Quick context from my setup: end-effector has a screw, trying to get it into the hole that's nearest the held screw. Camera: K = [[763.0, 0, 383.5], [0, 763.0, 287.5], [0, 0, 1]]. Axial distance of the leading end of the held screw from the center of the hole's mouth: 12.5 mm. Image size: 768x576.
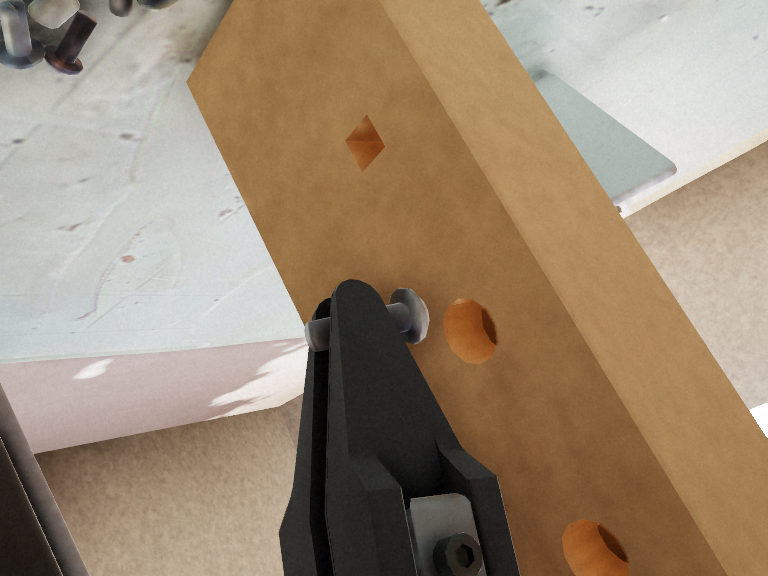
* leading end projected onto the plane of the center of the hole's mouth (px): [463, 303]
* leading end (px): [417, 313]
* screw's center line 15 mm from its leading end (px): [341, 330]
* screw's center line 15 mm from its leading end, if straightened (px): [353, 327]
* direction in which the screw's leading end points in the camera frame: [0.82, -0.16, 0.55]
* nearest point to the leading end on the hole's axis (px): [423, 343]
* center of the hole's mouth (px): [469, 331]

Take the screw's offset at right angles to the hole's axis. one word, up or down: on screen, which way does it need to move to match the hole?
down

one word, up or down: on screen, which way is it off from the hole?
up

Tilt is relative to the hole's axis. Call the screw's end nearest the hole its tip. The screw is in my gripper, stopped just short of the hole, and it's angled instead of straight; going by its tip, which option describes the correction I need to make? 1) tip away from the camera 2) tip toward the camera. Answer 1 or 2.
1

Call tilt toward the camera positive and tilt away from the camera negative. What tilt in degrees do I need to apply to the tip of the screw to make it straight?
-12°
